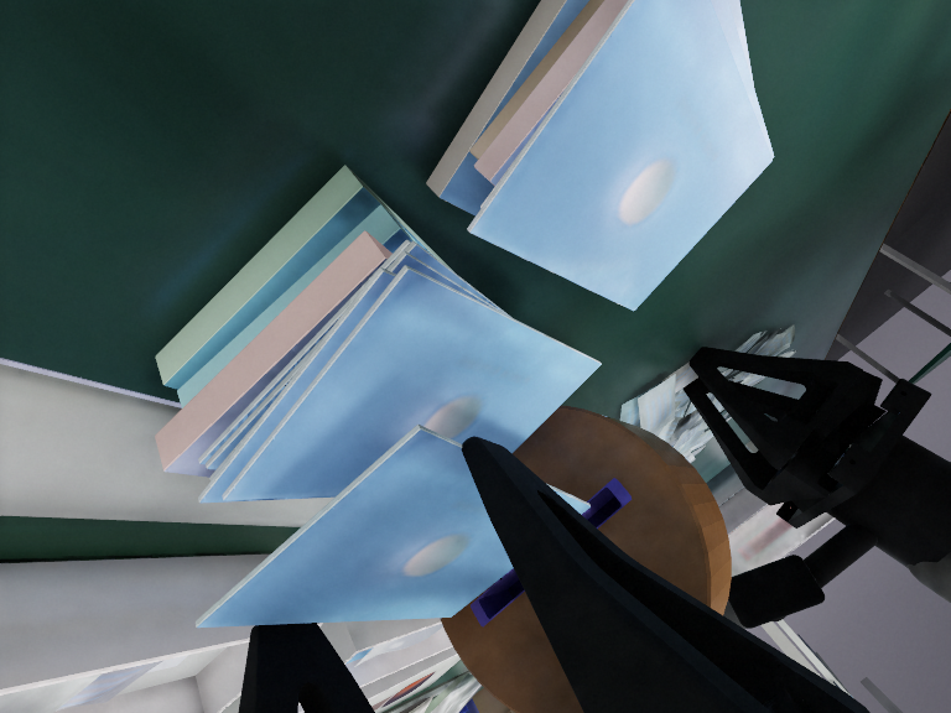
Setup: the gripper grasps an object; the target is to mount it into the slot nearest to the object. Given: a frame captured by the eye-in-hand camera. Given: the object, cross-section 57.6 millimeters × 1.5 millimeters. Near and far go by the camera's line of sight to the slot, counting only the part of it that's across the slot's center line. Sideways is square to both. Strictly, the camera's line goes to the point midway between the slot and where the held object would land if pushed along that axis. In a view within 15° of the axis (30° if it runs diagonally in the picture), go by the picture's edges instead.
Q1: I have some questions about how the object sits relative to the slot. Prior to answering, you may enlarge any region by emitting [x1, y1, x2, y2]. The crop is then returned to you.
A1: [230, 213, 730, 713]
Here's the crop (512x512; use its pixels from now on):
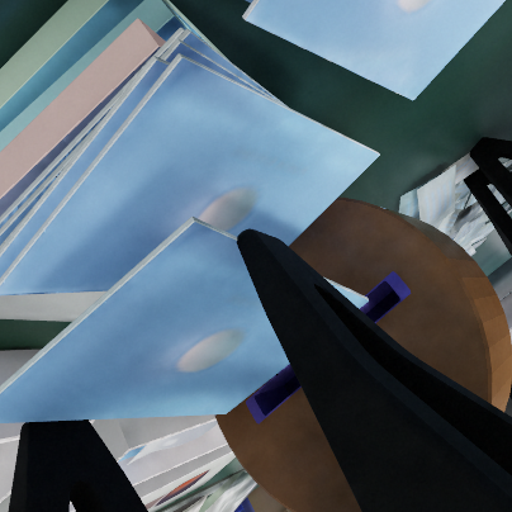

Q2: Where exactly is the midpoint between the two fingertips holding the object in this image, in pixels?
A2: [148, 329]

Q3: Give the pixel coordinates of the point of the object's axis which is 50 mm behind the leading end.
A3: [196, 343]

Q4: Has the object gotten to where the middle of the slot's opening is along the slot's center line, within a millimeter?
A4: no

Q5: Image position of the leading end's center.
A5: [294, 357]

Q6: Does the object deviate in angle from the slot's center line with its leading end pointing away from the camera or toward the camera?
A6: away

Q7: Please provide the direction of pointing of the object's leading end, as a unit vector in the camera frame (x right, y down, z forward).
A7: [0.51, 0.38, 0.77]

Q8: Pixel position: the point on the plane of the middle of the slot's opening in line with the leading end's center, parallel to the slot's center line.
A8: [320, 349]

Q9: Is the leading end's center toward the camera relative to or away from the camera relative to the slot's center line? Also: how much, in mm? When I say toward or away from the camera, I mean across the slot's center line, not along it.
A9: away, 1 mm

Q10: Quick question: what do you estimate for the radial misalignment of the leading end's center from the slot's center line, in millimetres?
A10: 1 mm
